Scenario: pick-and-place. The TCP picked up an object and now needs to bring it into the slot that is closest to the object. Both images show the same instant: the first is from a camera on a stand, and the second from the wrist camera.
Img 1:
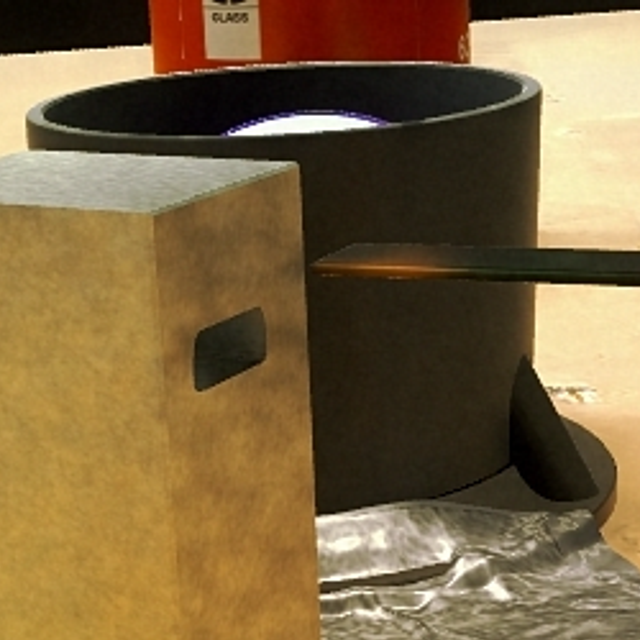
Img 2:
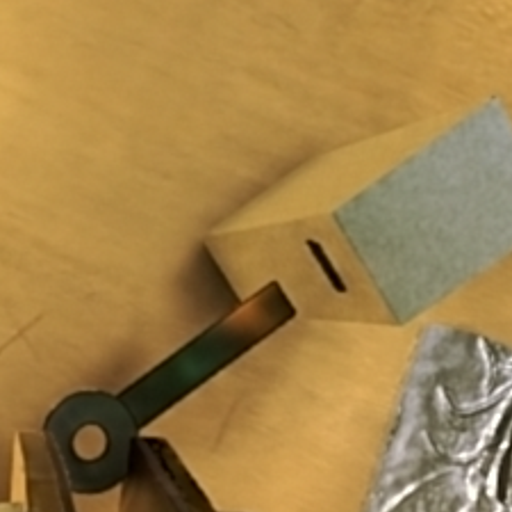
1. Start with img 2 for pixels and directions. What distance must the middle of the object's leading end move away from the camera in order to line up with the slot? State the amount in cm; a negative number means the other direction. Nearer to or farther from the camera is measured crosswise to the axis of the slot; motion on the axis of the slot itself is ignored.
0.98
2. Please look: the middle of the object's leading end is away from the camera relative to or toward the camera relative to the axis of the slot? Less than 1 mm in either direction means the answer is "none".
toward
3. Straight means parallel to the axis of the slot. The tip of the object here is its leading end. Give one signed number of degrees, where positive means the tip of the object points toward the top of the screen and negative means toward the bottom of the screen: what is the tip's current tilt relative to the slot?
2
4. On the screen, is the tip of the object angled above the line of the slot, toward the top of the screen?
Yes
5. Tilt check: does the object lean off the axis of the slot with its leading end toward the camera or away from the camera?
away
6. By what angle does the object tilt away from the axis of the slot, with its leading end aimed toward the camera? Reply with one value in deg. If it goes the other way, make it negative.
-2
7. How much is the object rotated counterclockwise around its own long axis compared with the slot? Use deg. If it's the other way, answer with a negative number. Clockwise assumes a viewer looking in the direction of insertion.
2
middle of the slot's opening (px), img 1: [230, 348]
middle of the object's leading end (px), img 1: [330, 258]
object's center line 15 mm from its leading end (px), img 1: [488, 261]
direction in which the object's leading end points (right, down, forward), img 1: [-0.82, -0.08, 0.56]
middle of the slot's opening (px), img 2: [326, 266]
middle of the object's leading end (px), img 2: [287, 296]
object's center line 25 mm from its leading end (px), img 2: [177, 377]
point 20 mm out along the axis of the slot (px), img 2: [239, 326]
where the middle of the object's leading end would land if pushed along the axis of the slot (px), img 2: [344, 256]
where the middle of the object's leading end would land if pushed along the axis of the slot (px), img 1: [212, 249]
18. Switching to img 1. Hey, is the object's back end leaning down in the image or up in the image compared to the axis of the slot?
up
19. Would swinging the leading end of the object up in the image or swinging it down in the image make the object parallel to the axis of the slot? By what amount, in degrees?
up, 3 degrees
